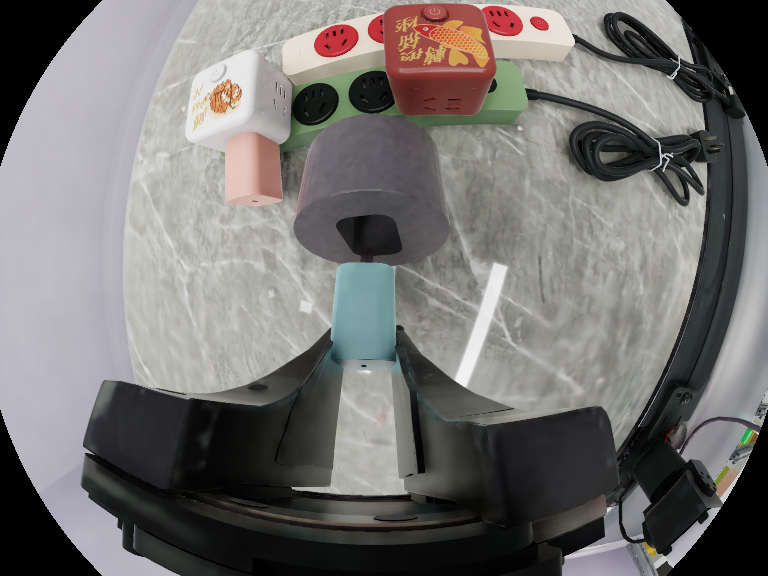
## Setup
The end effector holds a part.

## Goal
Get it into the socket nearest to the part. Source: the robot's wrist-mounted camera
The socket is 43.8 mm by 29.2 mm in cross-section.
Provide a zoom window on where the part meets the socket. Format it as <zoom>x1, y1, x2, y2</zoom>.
<zoom>190, 170, 460, 440</zoom>
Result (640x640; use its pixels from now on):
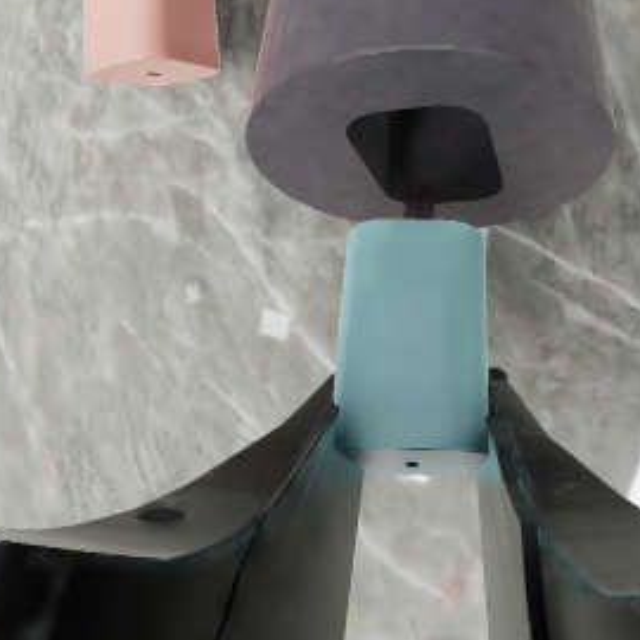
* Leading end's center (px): (420, 199)
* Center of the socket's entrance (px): (430, 161)
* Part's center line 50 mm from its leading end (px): (412, 422)
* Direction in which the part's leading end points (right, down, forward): [0.01, -0.92, 0.39]
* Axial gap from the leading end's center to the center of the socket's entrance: 6.5 mm
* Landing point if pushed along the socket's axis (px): (421, 173)
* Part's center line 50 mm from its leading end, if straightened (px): (416, 425)

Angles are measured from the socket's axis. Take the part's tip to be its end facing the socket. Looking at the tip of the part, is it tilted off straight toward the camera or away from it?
Away

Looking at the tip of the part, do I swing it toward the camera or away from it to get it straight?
Toward

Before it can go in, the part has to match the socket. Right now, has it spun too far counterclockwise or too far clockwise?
clockwise

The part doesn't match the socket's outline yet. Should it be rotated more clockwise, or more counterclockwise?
It should be rotated more counterclockwise.

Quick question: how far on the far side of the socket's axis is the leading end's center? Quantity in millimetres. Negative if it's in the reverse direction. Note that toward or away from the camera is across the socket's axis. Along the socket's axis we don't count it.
5.7

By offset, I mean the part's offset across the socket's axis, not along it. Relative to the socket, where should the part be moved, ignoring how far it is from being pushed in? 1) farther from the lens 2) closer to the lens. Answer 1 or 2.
2
